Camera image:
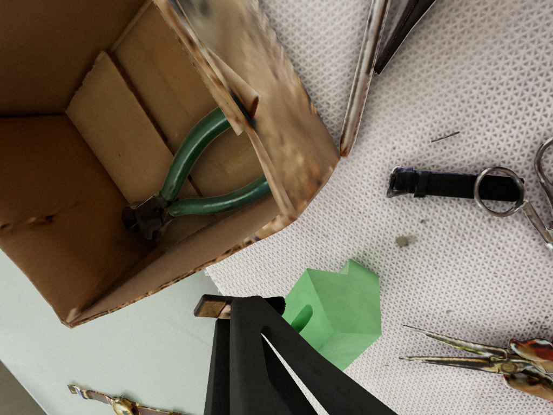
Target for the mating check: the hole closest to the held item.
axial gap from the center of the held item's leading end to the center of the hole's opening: 16 mm
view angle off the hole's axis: 56°
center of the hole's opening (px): (300, 320)
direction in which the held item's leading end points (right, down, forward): [0.84, 0.25, 0.49]
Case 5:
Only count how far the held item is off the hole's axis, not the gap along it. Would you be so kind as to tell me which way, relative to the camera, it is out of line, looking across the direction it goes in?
Toward the camera
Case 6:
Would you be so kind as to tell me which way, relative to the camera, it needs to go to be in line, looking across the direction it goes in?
Away from the camera
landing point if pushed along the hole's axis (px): (309, 314)
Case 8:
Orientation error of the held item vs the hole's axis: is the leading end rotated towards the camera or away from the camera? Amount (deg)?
3° away
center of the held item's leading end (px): (281, 312)
